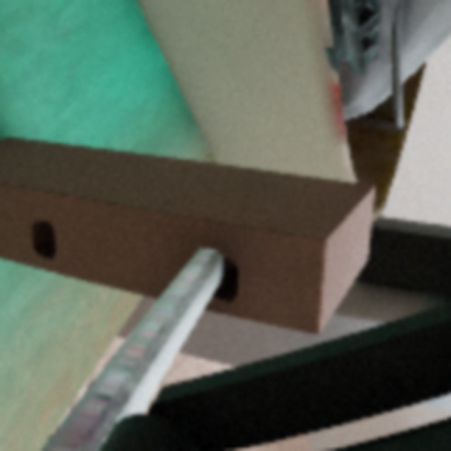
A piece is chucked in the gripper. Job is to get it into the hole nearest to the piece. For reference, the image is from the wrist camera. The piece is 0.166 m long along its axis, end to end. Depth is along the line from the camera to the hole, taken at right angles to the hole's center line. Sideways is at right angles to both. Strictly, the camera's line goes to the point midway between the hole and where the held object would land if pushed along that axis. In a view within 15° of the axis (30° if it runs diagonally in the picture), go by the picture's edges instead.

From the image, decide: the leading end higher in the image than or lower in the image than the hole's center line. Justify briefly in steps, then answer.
Leading end at (209, 265), hole at (221, 278)
Gap along the axis ≈ 3.8 mm
Pushed straight in, it lands at (216, 260)
Its miss has a component of 17.8 px up in the image
Scale that way ≈ 3.97 px/mm
Offset = 17.8 / 3.97 = 4.5 mm
=> Higher
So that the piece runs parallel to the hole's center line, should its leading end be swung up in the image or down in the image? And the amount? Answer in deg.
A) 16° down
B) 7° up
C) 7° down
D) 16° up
C
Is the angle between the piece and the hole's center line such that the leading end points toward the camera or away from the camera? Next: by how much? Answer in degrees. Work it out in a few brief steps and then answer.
Leading end at (209, 265)
50 mm back along its center line: (145, 359)
If it were straight, that would be at (91, 356)
The difference has a component of 35.4 px toward the camera
At about 3.88 px/mm, that's 35.4 / 3.88 = 9.1 mm
Its tail end leans asin(9.1 / 50) = 10° that way, so its leading end points away from the camera
=> Away, 10°
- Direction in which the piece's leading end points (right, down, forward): [0.09, -0.24, 0.97]
